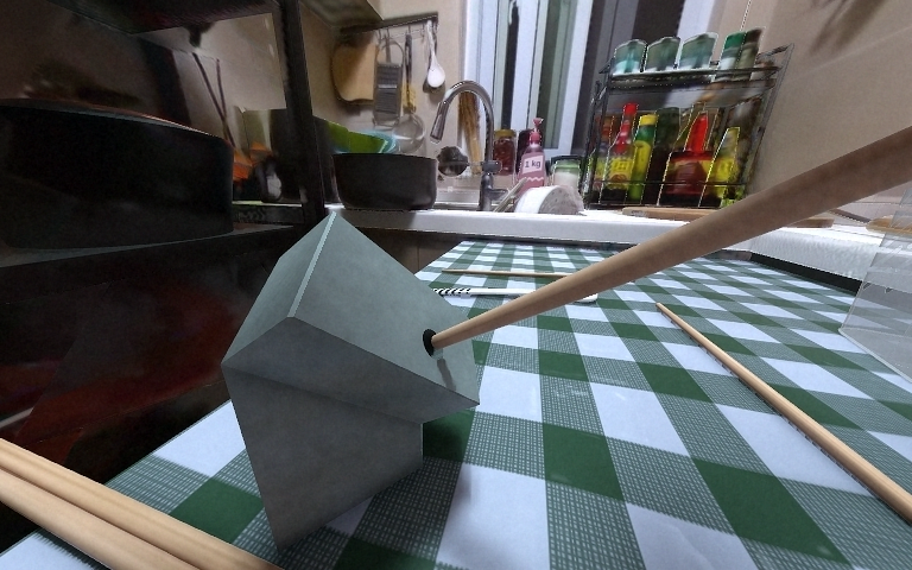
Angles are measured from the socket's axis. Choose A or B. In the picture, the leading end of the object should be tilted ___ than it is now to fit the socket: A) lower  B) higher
A
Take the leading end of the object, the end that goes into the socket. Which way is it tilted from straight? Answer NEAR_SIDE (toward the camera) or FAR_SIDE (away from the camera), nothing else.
FAR_SIDE
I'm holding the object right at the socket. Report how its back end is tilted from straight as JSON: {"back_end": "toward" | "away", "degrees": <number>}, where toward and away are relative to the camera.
{"back_end": "toward", "degrees": 11}
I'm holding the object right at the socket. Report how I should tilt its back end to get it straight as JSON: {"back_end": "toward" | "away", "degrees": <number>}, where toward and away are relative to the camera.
{"back_end": "away", "degrees": 11}
